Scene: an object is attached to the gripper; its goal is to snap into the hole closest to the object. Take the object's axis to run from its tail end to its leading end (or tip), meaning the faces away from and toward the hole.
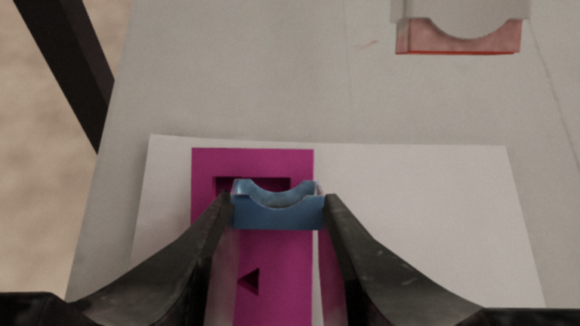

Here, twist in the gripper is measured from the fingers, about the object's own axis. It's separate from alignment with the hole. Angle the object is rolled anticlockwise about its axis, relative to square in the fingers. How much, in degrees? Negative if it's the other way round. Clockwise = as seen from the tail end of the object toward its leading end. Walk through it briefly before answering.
Across its leading end, its midline runs from [234, 194] to [318, 196]
Square in the fingers, that would run from [234, 195] to [318, 195]
So it's rolled about 1° clockwise
Answer: -1
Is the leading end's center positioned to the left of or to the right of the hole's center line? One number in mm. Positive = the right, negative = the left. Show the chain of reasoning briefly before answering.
Leading end at [276, 195], hole at [251, 193]
Gap along the axis ≈ 18.1 mm
Pushed straight in, it lands at [276, 192]
Its miss has a component of 25.0 px to the right
Scale that way ≈ 3.23 px/mm
Offset = 25.0 / 3.23 = 7.7 mm
Answer: +7.7
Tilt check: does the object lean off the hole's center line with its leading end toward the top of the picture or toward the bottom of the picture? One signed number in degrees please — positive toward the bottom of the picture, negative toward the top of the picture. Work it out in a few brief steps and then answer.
Leading end at [276, 195]
10 mm back along its center line: [276, 206]
If it were straight, that would be at [276, 197]
The difference has a component of 9.3 px toward the bottom of the picture
At about 3.87 px/mm, that's 9.3 / 3.87 = 2.4 mm
Its tail end leans asin(2.4 / 10) = 14° that way, so its leading end points toward the top of the picture
Answer: -14
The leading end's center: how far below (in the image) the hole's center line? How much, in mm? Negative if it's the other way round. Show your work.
Leading end at [276, 195], hole at [251, 193]
Gap along the axis ≈ 18.1 mm
Pushed straight in, it lands at [276, 192]
Its miss has a component of 0.7 px toward the top of the picture
Scale that way ≈ 3.22 px/mm
Offset = 0.7 / 3.22 = 0.2 mm
Answer: -0.2
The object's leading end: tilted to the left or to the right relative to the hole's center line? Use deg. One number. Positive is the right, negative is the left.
-1
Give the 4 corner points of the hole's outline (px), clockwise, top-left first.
[212, 176], [291, 177], [290, 210], [211, 209]
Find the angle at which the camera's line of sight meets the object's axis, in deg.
16°
